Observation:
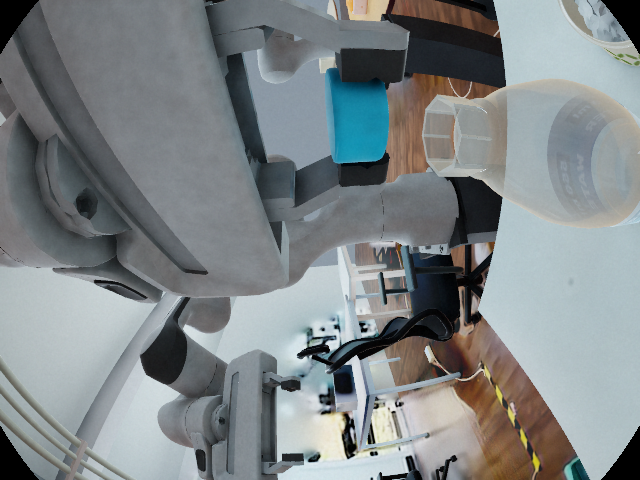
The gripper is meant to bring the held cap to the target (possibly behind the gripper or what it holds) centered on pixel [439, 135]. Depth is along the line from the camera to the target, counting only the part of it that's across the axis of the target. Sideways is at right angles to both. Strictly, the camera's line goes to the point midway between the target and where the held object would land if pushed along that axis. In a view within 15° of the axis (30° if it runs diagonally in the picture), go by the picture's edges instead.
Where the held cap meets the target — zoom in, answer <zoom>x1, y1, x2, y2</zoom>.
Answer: <zoom>300, 40, 500, 240</zoom>
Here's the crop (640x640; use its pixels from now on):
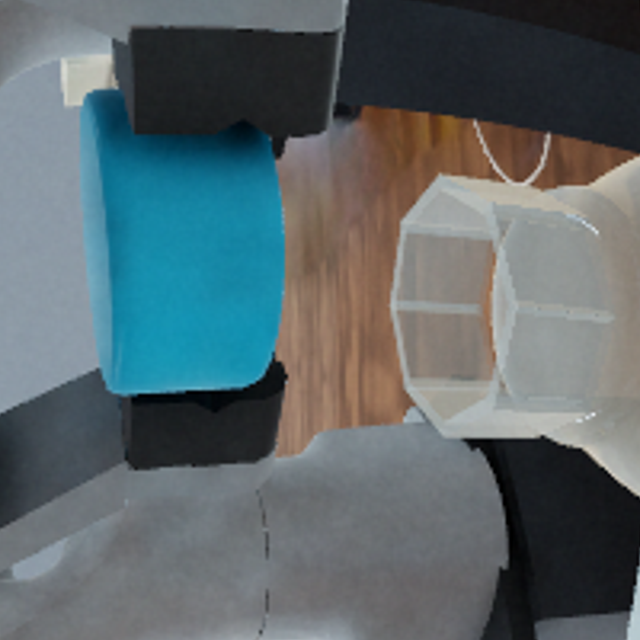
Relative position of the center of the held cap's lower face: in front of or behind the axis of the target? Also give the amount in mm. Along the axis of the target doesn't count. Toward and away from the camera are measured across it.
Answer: behind, 9.9 mm
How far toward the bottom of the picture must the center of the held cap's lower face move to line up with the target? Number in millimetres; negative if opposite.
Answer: 6.1
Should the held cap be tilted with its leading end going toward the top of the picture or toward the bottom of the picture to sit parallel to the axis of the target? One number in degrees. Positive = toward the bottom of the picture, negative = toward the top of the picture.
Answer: 1
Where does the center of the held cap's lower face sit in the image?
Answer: (243, 236)
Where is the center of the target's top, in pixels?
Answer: (444, 305)
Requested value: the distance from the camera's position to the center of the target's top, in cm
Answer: 8.2 cm
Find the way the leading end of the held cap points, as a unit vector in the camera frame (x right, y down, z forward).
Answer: [1.00, -0.09, 0.00]
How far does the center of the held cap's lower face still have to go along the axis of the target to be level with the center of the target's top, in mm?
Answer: 17.4 mm
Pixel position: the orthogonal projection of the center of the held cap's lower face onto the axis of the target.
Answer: (273, 299)
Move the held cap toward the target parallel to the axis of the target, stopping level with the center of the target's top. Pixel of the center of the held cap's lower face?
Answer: (401, 242)
